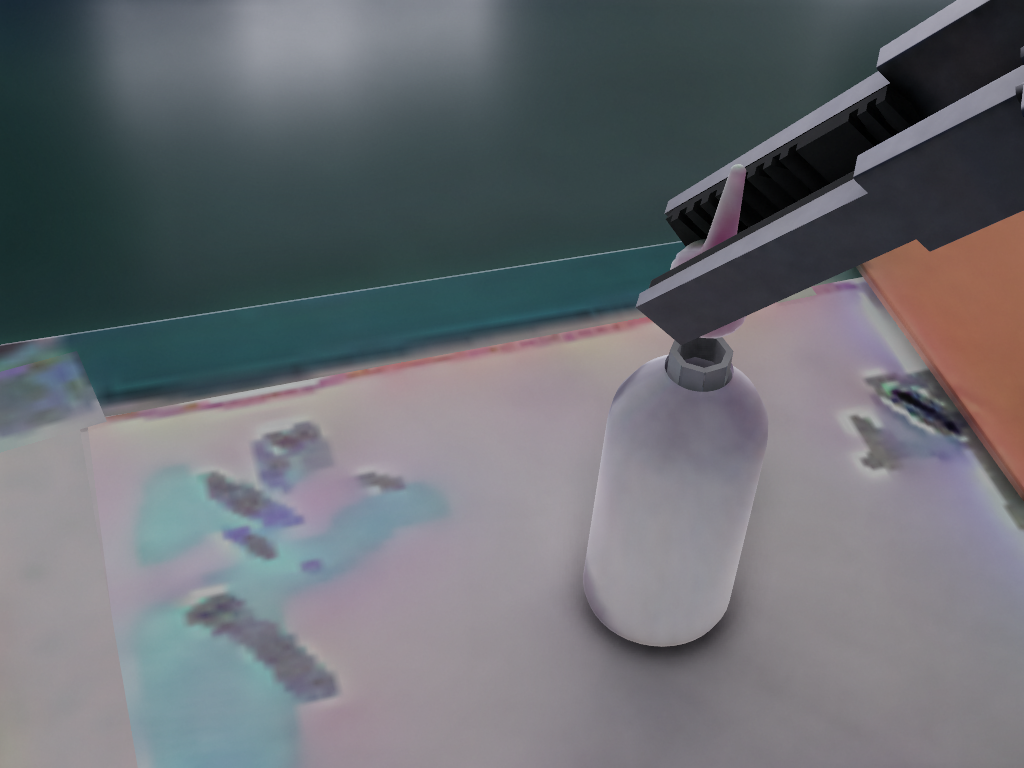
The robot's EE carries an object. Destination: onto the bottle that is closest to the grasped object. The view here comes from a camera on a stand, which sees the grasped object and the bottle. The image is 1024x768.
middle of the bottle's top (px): [701, 351]
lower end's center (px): [704, 310]
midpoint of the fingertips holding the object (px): [678, 269]
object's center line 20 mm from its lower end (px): [722, 232]
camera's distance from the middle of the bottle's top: 31.9 cm
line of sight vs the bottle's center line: 48°
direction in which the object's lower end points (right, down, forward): [-0.09, 0.70, 0.71]
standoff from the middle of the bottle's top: 10.1 mm
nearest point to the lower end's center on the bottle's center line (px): [707, 313]
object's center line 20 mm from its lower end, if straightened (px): [717, 229]
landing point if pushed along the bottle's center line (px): [698, 347]
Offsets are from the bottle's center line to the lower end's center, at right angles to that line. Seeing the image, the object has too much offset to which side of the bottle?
The left
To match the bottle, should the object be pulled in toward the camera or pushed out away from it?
Pulled in
